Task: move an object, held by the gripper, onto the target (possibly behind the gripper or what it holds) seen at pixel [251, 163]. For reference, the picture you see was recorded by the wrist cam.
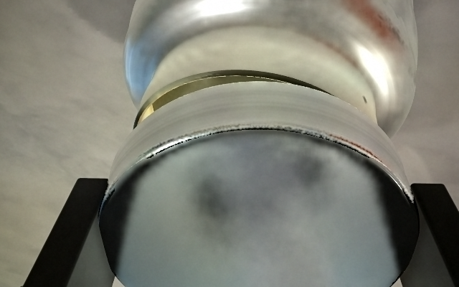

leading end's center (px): (255, 204)
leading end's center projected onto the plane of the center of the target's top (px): (261, 158)
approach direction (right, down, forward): [0.16, -0.77, 0.61]
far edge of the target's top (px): (243, 223)
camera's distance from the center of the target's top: 11.6 cm

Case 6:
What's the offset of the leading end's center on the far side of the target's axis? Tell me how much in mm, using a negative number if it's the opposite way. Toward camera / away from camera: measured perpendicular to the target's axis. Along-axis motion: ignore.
-3

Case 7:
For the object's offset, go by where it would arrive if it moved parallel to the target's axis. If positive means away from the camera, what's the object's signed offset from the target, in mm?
-3 mm

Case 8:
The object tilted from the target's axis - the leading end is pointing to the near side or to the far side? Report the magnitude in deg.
13 deg to the far side

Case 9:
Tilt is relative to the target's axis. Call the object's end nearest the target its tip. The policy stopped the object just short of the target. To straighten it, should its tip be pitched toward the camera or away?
Its tip should be pitched toward the camera.
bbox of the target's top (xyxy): [131, 72, 379, 224]
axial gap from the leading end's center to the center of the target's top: 13 mm
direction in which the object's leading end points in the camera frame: [0.02, -0.63, 0.78]
